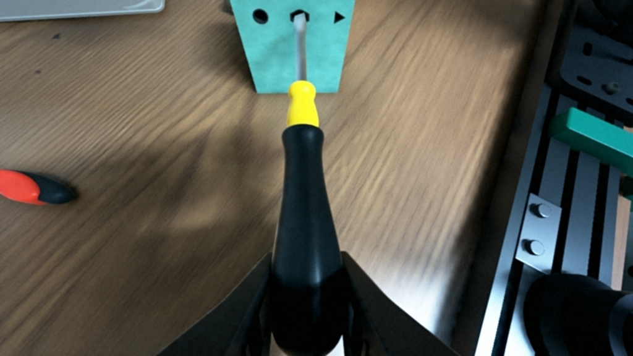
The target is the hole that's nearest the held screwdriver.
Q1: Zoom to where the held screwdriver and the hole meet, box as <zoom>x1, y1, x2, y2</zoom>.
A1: <zoom>250, 0, 350, 100</zoom>
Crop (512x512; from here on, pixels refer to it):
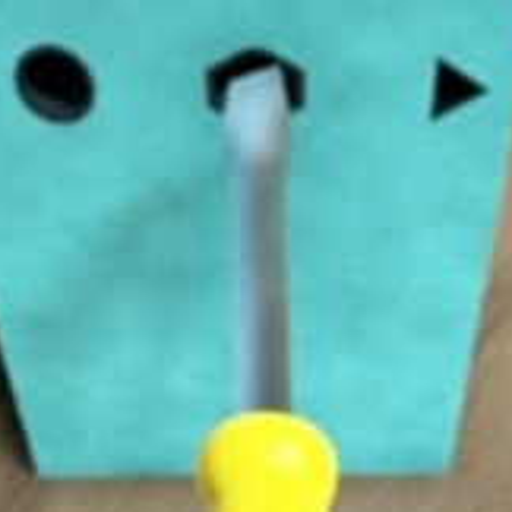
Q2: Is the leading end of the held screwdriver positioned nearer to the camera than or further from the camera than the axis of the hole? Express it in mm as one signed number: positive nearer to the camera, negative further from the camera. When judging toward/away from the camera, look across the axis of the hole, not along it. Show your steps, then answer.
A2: Leading end at (256, 76), hole at (255, 88)
Gap along the axis ≈ 8.4 mm
Pushed straight in, it lands at (254, 19)
Its miss has a component of 69.1 px nearer to the camera
Scale that way ≈ 9.71 px/mm
Offset = 69.1 / 9.71 = 7.1 mm
Answer: 7.1
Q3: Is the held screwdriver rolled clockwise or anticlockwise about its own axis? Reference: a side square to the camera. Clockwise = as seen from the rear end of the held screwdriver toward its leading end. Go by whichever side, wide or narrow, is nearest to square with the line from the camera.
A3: anticlockwise
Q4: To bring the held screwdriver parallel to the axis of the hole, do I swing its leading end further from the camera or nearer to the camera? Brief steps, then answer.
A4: If it were straight, the held screwdriver would be seen about 35° from end-on
It's seen about 37° from end-on
Its rear end leans 37 - 35 = 2° further from the camera, so its leading end points nearer to the camera
Answer: further
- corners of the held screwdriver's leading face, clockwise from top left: (228, 79), (279, 62), (283, 73), (232, 90)
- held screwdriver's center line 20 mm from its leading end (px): (259, 231)
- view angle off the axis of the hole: 35°
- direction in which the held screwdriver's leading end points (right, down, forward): [-0.04, -0.95, 0.30]
